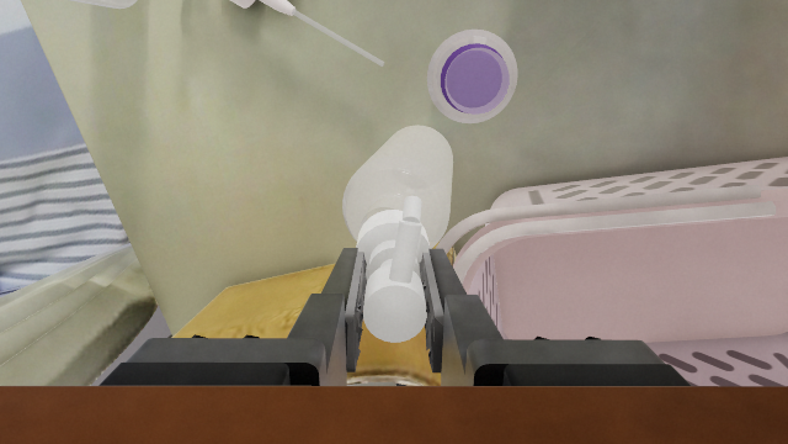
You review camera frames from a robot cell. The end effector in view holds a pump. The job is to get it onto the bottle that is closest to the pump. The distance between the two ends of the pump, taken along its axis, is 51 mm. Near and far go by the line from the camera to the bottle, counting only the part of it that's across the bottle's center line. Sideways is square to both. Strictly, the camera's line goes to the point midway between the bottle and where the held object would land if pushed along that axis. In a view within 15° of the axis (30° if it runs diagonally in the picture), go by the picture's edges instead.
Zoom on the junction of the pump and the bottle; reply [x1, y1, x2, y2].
[300, 140, 510, 350]
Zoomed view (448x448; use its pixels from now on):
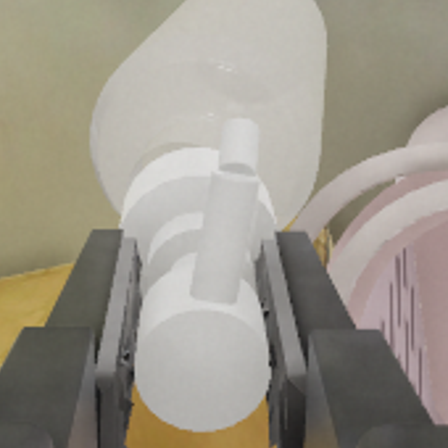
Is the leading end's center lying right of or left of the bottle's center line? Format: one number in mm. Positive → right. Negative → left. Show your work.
Leading end at [197, 219], bottle at [193, 169]
Gap along the axis ≈ 18.2 mm
Pushed straight on, it lands at [211, 182]
Its miss has a component of 21.7 px right
Scale that way ≈ 5.45 px/mm
Offset = 21.7 / 5.45 = 4.0 mm
Answer: 4.0
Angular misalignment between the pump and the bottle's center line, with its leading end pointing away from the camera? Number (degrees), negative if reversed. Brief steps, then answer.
Leading end at [197, 219]
50 mm back along its center line: [207, 356]
If it were straight, that would be at [135, 382]
The difference has a component of 47.8 px toward the camera
At about 7.53 px/mm, that's 47.8 / 7.53 = 6.3 mm
Its tail end leans asin(6.3 / 50) = 7° that way, so its leading end points away from the camera
Answer: 7
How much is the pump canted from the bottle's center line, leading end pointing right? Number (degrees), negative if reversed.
-7
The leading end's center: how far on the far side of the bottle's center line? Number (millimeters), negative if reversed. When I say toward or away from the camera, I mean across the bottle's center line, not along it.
0.9
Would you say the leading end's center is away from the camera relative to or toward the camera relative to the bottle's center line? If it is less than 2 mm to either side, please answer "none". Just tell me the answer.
none
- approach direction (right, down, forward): [0.14, -0.33, 0.93]
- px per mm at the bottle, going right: 5.5
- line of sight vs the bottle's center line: 21°
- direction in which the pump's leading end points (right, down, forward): [-0.02, -0.26, 0.96]
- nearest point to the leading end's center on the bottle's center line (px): [177, 205]
